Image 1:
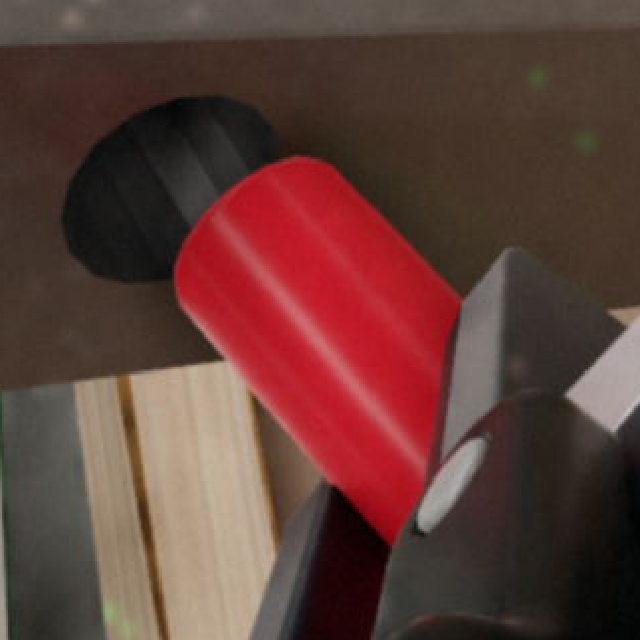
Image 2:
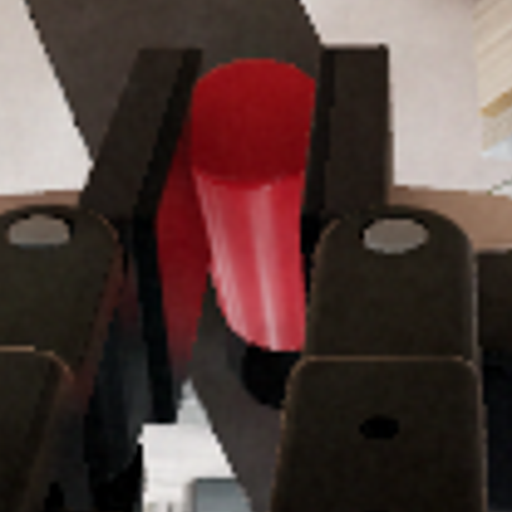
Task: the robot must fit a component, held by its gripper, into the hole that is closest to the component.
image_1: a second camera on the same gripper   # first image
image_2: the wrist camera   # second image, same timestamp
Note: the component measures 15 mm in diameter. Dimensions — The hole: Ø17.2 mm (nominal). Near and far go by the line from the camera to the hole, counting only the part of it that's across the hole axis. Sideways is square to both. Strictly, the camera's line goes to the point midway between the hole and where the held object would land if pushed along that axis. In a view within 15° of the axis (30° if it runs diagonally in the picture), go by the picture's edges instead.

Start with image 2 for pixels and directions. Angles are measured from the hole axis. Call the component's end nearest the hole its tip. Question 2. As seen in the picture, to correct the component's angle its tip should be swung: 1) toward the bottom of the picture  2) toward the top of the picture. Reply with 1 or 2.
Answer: 2
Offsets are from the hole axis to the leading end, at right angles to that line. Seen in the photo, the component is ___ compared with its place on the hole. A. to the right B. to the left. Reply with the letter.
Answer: B
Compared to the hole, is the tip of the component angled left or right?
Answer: Right.
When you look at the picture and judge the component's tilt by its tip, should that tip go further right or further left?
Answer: The tip should go further left.
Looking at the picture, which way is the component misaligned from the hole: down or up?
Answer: Up
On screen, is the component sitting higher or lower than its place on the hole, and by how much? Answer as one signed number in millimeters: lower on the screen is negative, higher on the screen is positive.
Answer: +4.8 mm
